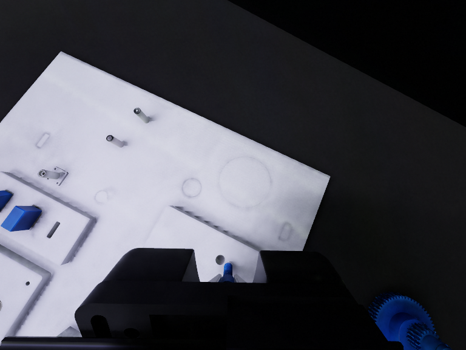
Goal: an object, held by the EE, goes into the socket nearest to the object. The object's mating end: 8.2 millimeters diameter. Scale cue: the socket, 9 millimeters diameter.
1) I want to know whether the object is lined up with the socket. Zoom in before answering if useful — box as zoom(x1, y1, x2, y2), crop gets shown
zoom(180, 220, 280, 320)
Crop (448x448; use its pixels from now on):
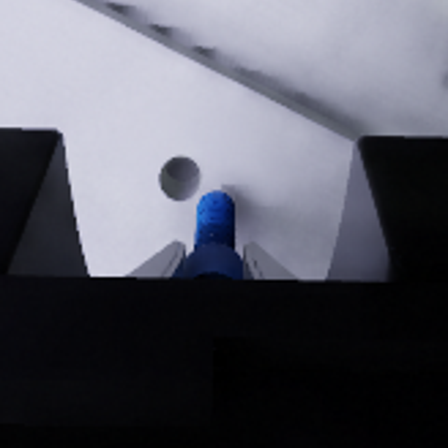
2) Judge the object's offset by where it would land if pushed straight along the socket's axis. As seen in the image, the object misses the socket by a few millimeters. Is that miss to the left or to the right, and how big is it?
To the right, 8.2 mm
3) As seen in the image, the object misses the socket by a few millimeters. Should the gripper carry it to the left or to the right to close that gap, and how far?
To the left, 8.2 mm
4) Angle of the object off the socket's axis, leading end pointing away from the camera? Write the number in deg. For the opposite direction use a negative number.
-16
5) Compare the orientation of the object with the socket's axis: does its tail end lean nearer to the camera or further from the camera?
Further
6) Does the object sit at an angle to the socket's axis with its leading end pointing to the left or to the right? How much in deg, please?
0 degrees
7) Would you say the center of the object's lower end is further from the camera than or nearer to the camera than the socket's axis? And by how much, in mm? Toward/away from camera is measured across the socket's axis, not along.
4.0 mm further
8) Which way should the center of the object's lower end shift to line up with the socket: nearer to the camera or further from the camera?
Nearer
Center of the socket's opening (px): (180, 178)
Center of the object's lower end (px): (216, 207)
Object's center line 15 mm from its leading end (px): (213, 254)
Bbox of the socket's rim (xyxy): [160, 156, 200, 200]
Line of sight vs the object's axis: 33 degrees
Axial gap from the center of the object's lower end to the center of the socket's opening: 3.9 mm
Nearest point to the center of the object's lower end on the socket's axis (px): (179, 184)
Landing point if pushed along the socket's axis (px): (216, 200)
